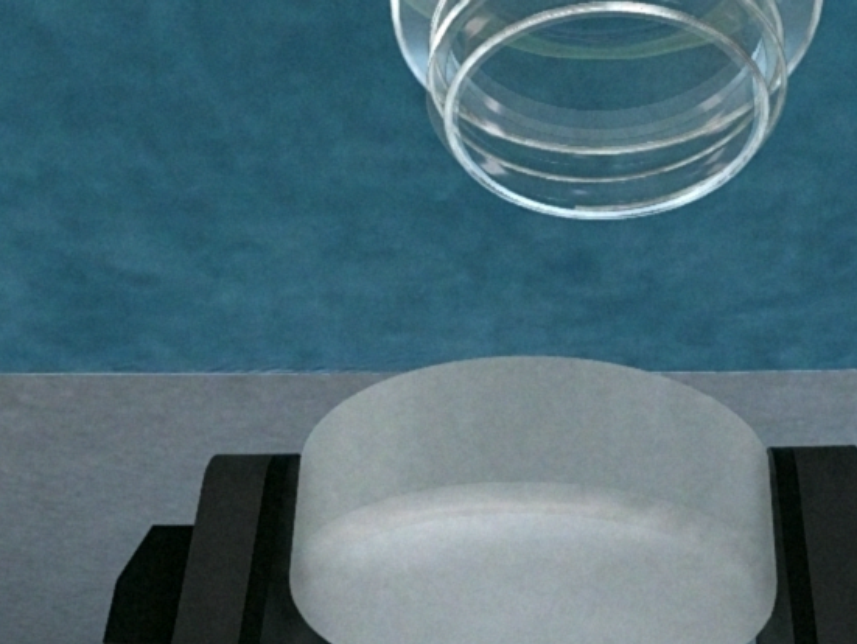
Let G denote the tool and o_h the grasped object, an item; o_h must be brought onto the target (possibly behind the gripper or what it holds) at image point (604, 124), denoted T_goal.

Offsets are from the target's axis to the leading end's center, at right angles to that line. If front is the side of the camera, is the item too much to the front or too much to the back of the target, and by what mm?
Too much to the front, 3 mm.
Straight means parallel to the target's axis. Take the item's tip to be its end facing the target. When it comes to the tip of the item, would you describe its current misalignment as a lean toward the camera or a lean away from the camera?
Away
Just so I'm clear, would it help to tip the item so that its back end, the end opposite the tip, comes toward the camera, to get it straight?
No
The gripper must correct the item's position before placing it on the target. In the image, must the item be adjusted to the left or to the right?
To the right
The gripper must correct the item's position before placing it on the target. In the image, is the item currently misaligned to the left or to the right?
To the left
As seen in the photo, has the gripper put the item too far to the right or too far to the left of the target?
It has put it too far to the left.
